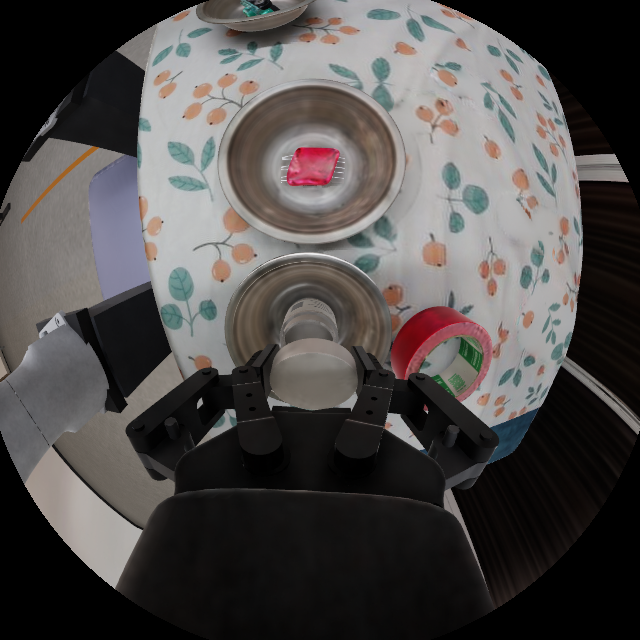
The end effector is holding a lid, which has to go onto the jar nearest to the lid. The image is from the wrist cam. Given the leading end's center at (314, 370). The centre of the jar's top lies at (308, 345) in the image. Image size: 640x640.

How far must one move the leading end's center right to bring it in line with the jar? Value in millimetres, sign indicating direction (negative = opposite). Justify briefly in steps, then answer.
Leading end at (314, 370), jar at (308, 345)
Gap along the axis ≈ 39.1 mm
Pushed straight on, it lands at (314, 341)
Its miss has a component of 5.9 px right
Scale that way ≈ 1.31 px/mm
Offset = 5.9 / 1.31 = 4.5 mm
Final answer: -4.5
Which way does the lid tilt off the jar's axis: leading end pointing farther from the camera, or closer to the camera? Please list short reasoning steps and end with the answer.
If it were straight, the lid would be seen about 34° from end-on
It's seen about 47° from end-on
Its back end leans 47 - 34 = 13° farther from the camera, so its leading end points closer to the camera
Final answer: Closer
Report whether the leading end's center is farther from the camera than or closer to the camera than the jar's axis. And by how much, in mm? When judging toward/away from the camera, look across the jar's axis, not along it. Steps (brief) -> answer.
Leading end at (314, 370), jar at (308, 345)
Gap along the axis ≈ 39.1 mm
Pushed straight on, it lands at (314, 341)
Its miss has a component of 4.0 px closer to the camera
Scale that way ≈ 1.17 px/mm
Offset = 4.0 / 1.17 = 3.4 mm
Final answer: Closer, 3.4 mm
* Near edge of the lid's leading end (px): (315, 337)
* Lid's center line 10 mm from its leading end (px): (313, 382)
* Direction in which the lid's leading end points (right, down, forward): [0.01, -0.56, 0.83]
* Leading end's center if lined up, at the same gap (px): (306, 374)
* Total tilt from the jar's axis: 13 deg
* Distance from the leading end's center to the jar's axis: 5.7 mm
